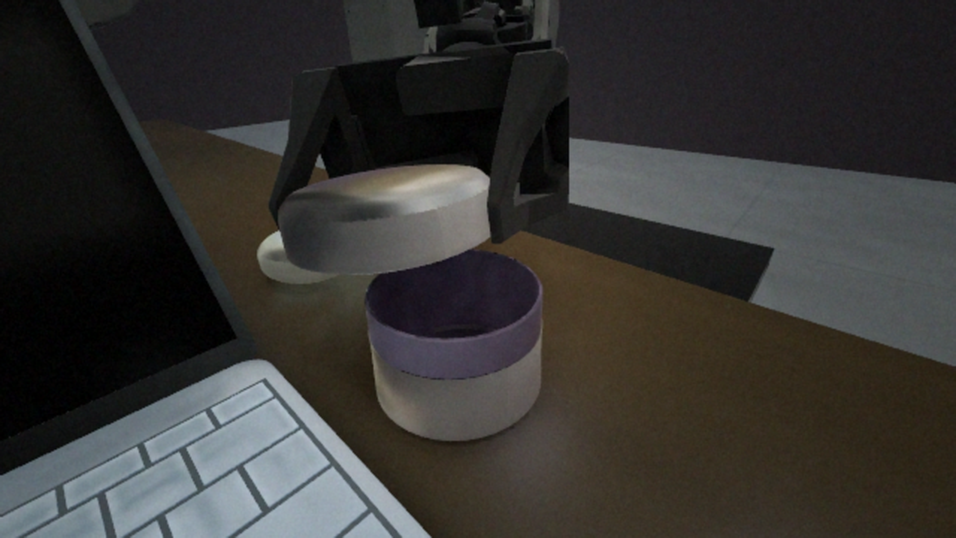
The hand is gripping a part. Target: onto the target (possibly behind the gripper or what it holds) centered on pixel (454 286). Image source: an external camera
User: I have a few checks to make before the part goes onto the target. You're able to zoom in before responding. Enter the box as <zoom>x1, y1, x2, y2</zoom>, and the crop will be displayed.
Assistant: <zoom>160, 80, 580, 500</zoom>
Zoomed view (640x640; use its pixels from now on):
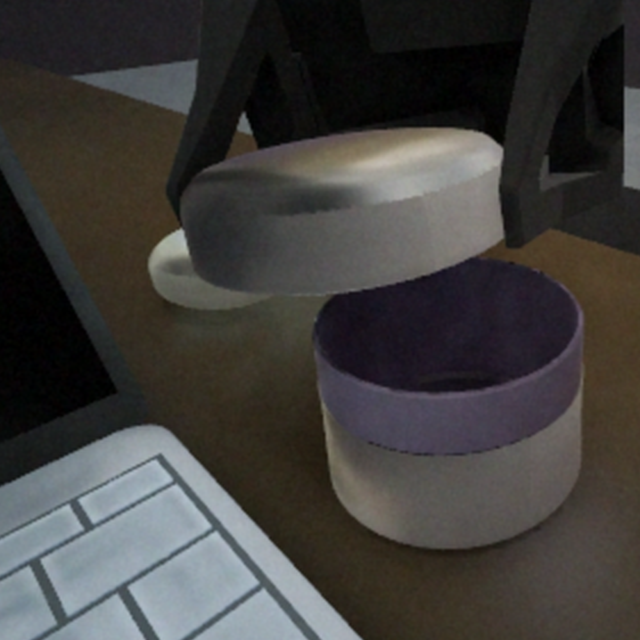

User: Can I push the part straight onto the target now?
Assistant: No. Swing the part's top 4° right and 5° to the near side, pivoting on its bottom. Move the part 18.2 mm right and 5.8 mm to the near side. Then guide it straight on.

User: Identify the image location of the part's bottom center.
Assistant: (361, 234)

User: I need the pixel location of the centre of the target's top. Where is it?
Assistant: (449, 312)

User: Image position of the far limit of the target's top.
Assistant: (437, 256)

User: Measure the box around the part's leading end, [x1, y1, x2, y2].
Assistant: [195, 191, 518, 302]

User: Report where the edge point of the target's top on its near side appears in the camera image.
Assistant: (465, 395)

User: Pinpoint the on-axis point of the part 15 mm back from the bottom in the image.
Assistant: (349, 169)

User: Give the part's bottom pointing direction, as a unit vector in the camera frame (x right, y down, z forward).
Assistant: [0.09, 0.91, 0.40]

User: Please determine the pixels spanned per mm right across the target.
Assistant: 4.2

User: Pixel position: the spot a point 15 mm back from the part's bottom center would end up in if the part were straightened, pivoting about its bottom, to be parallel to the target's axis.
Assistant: (353, 170)

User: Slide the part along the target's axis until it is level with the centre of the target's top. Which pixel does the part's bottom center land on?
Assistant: (371, 308)
